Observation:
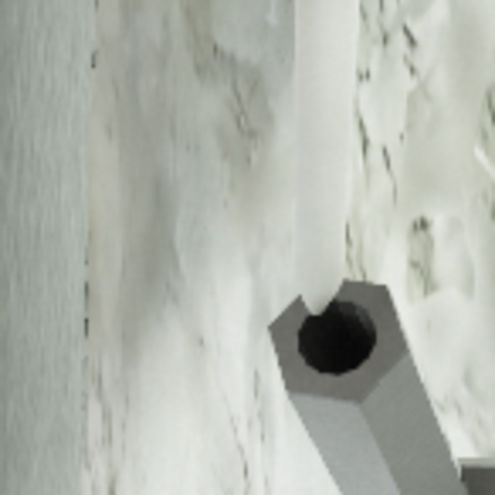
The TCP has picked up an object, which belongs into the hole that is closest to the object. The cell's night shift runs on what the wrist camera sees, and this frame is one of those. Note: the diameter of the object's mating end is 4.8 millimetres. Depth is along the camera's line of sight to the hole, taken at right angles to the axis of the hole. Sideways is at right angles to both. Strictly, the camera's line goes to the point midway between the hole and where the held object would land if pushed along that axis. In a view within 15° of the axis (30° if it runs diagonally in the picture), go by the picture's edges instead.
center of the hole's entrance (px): (337, 337)
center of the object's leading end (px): (316, 308)
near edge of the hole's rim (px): (352, 370)
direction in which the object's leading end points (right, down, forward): [-0.04, 0.52, 0.85]
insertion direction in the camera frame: [0.18, 0.56, 0.81]
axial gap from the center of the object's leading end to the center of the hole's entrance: 7.3 mm
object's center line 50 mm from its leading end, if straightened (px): (184, 29)
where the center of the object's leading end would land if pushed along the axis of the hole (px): (331, 340)
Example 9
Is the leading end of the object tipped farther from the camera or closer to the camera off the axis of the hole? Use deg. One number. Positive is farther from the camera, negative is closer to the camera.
+8
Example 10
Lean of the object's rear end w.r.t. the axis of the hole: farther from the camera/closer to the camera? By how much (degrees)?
closer, 8 degrees
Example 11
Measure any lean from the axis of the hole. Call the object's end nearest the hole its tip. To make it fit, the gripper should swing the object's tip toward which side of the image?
Right
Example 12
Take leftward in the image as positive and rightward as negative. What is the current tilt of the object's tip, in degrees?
10°
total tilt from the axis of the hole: 13 degrees
